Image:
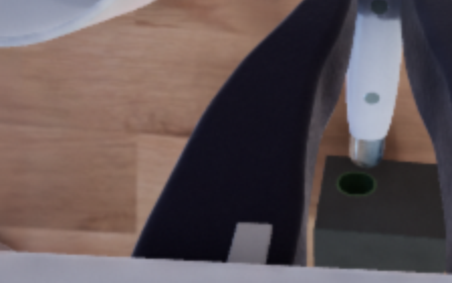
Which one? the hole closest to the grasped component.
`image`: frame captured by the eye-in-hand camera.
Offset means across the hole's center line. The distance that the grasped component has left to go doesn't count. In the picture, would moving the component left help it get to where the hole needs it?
Yes
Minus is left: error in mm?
3.0 mm
